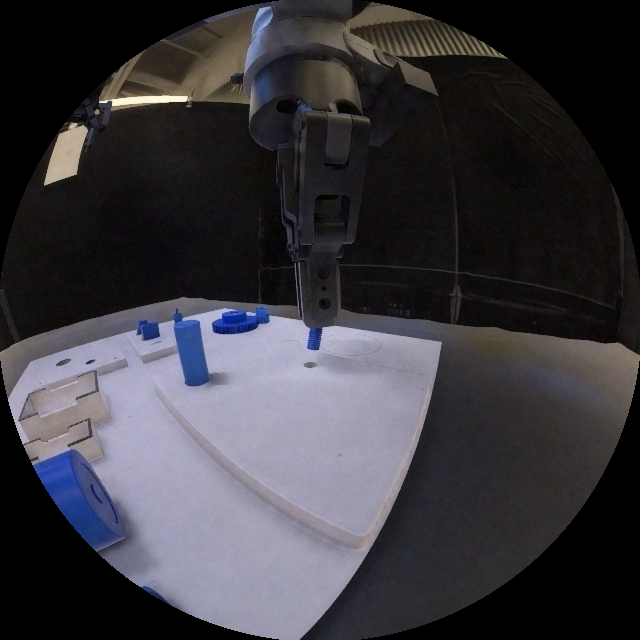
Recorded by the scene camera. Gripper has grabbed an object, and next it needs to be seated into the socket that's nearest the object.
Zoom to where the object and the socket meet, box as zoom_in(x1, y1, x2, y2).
zoom_in(260, 290, 360, 390)
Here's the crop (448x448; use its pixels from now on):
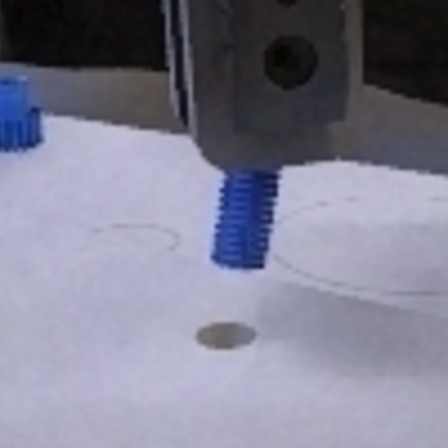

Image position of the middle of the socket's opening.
(226, 334)

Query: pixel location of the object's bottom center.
(238, 262)

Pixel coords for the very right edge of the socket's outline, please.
(257, 334)

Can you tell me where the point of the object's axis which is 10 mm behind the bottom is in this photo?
(248, 194)

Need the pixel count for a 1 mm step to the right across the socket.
6.9

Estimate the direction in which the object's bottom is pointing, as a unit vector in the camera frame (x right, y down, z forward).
[-0.16, 0.98, 0.15]

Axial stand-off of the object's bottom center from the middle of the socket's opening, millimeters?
11.1 mm

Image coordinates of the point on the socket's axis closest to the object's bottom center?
(224, 264)

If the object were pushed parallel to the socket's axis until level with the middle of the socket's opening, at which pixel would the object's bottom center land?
(239, 332)

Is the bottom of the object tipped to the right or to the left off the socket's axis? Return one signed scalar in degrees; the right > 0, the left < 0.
-9.9

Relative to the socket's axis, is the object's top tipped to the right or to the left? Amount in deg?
right, 9.9°
